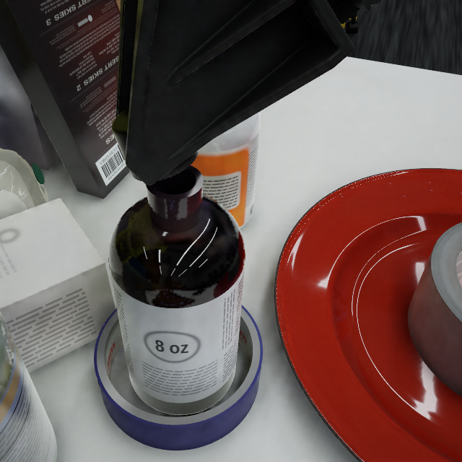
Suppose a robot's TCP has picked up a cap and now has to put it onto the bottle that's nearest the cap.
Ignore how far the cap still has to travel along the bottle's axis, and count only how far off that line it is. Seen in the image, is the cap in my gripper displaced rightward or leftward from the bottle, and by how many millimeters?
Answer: Leftward, 3 mm

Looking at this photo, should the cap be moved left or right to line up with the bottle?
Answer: It should be moved right.

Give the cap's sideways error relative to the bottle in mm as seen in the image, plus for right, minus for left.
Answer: -3 mm

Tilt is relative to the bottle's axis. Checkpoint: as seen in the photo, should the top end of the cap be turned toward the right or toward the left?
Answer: right

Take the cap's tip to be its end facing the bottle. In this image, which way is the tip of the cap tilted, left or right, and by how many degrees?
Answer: Right, 17.1 degrees

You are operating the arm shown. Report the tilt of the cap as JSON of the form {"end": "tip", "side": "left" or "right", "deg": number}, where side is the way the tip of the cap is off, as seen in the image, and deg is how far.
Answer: {"end": "tip", "side": "right", "deg": 17.1}

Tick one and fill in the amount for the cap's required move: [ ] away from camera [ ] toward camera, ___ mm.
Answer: Toward camera, 3 mm

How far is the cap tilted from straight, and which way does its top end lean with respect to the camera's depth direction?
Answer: 9.3 degrees, top end away from the camera

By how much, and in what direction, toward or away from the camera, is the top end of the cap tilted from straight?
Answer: 9.3° away from the camera
